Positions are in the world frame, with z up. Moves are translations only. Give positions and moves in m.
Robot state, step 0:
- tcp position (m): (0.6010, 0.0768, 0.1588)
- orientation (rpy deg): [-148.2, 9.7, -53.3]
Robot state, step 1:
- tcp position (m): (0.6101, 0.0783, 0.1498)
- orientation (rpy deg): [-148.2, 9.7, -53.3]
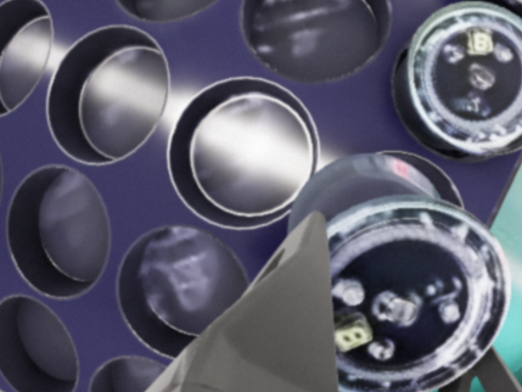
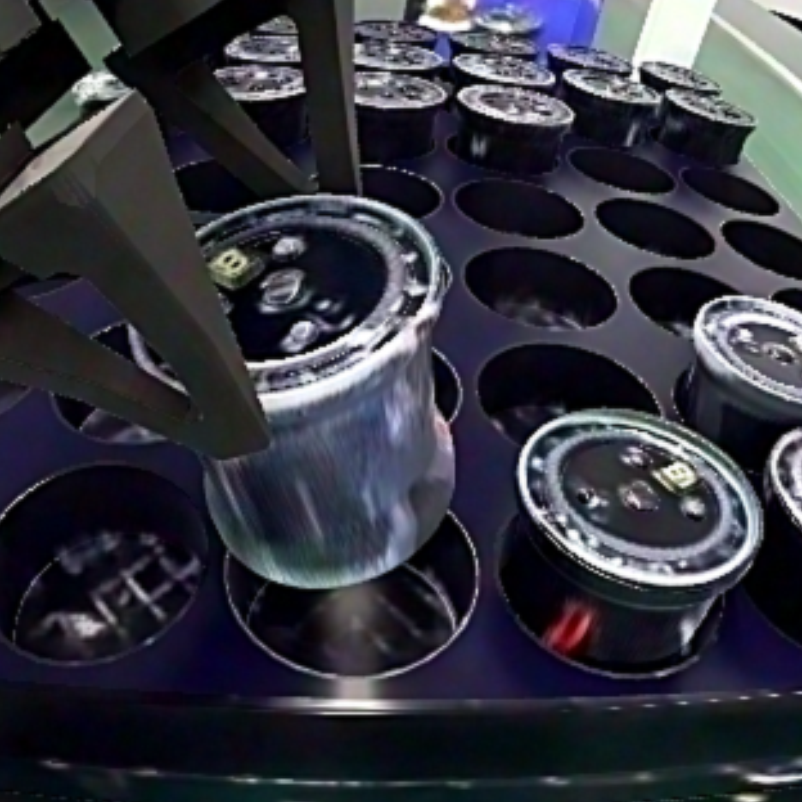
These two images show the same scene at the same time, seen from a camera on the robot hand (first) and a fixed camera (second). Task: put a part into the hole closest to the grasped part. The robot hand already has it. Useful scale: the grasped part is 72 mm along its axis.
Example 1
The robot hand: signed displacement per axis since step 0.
(0.0091, 0.0015, -0.0090)
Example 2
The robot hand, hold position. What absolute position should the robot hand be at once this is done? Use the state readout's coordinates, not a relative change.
(0.6101, 0.0783, 0.1498)
